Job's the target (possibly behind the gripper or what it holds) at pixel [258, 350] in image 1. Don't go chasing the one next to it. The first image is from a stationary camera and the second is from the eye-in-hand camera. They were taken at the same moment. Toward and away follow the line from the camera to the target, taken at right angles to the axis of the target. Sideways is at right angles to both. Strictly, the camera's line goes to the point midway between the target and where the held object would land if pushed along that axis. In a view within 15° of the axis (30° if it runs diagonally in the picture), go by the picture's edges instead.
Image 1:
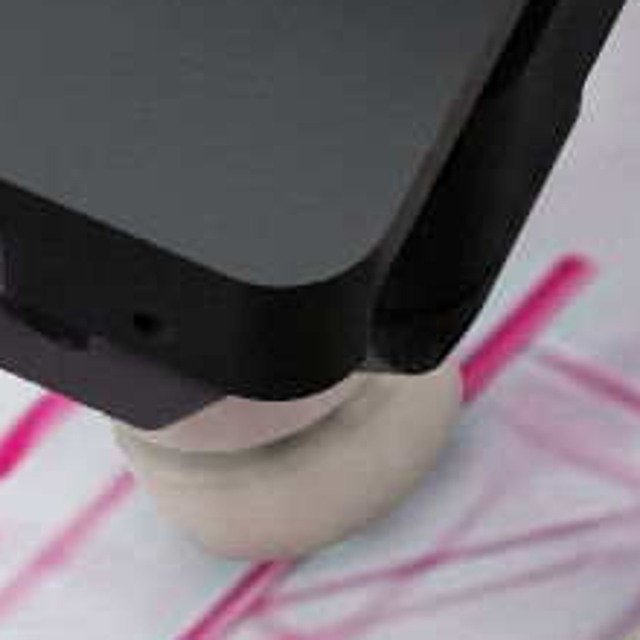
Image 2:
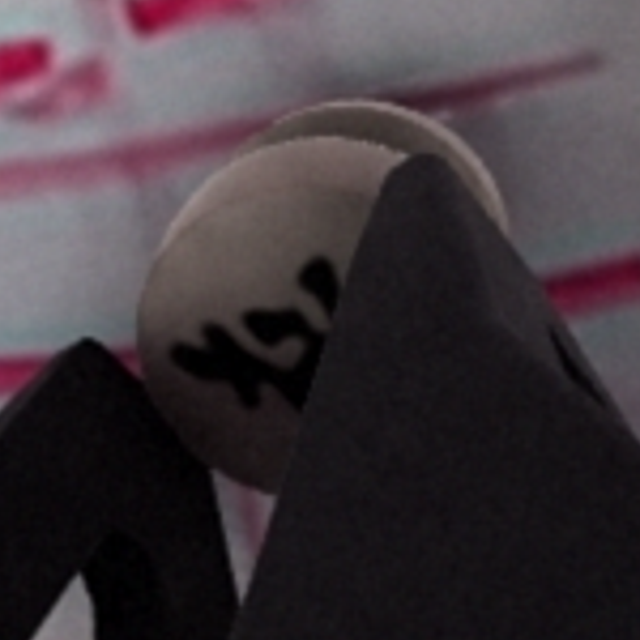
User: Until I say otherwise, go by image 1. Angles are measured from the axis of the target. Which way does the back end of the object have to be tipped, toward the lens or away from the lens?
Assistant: Away from the lens

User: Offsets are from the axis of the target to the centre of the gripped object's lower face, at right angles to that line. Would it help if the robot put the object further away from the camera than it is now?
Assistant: Yes

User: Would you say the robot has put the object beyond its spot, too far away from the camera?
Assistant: No

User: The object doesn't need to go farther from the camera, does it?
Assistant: Yes, it does.

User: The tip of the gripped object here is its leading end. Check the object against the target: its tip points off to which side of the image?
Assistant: Left

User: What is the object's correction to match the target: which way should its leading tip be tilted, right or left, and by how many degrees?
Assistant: Right, 6 degrees

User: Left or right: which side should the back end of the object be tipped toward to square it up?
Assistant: Left
